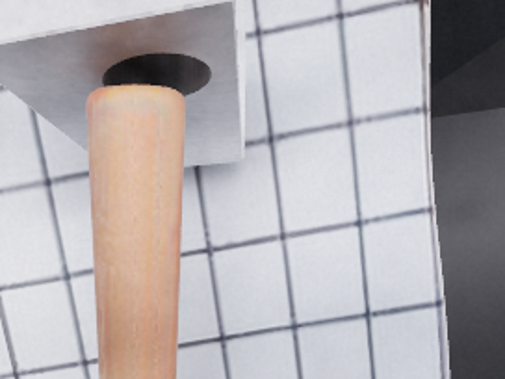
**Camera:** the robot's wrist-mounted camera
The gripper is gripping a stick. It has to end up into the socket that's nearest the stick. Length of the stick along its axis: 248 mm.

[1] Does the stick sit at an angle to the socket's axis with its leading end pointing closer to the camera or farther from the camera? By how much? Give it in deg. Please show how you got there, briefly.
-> If it were straight, the stick would be seen about 68° from end-on
It's seen about 81° from end-on
Its back end leans 81 - 68 = 13° farther from the camera, so its leading end points closer to the camera
=> closer, 13°
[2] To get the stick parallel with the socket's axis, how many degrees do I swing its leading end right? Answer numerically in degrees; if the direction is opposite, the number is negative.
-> -1
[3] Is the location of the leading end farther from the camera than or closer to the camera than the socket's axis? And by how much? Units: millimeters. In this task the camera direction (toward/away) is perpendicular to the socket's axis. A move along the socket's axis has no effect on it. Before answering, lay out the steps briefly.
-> Leading end at (134, 90), socket at (156, 80)
Gap along the axis ≈ 4.5 mm
Pushed straight in, it lands at (134, 72)
Its miss has a component of 8.7 px closer to the camera
Scale that way ≈ 1.75 px/mm
Offset = 8.7 / 1.75 = 5.0 mm
=> closer, 5.0 mm
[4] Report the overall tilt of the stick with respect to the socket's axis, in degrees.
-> 13°
